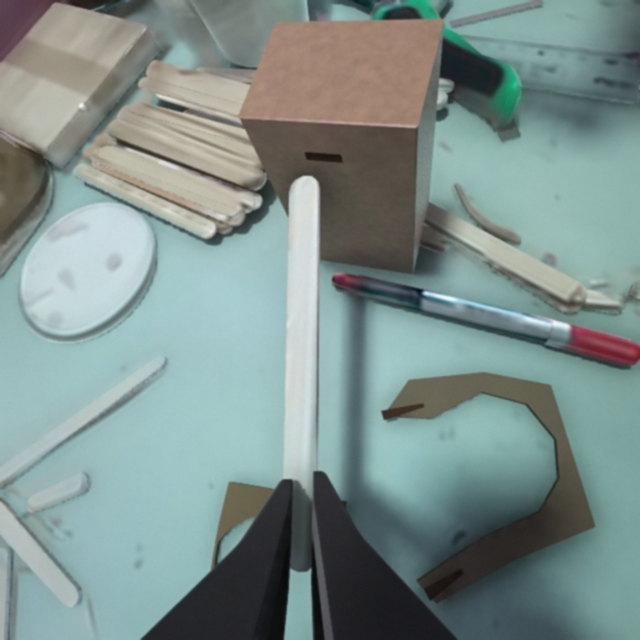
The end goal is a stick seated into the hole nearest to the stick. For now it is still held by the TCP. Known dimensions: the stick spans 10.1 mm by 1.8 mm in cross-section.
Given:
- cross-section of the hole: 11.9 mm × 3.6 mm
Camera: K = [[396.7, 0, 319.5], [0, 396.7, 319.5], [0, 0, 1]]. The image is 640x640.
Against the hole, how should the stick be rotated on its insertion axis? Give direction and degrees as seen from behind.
Clockwise 11°
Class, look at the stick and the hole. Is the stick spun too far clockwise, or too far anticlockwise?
anticlockwise
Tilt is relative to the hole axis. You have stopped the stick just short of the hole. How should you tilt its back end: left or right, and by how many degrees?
Left, 16°
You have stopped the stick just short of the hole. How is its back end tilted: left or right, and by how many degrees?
Right, 16°
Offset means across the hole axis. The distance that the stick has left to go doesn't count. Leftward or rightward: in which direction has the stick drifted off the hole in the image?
Leftward
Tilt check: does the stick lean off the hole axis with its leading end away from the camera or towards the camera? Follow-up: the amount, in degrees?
Towards, 3 deg
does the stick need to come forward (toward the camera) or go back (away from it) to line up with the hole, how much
forward, 5.4 mm
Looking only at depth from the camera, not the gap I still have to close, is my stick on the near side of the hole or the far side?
It's on the far side.
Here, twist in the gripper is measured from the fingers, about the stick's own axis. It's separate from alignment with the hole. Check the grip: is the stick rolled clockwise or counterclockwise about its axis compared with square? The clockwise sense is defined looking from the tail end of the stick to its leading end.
Counterclockwise
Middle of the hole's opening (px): [323, 157]
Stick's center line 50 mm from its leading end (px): [302, 334]
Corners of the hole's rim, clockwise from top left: [304, 151], [341, 154], [343, 163], [306, 160]
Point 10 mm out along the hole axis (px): [314, 184]
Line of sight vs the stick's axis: 60 deg
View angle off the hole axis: 53 deg
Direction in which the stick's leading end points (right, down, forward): [0.01, -0.98, 0.18]
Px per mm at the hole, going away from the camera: 2.1
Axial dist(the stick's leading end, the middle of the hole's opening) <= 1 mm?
No
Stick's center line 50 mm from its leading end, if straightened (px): [255, 325]
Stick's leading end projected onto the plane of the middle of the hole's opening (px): [308, 163]
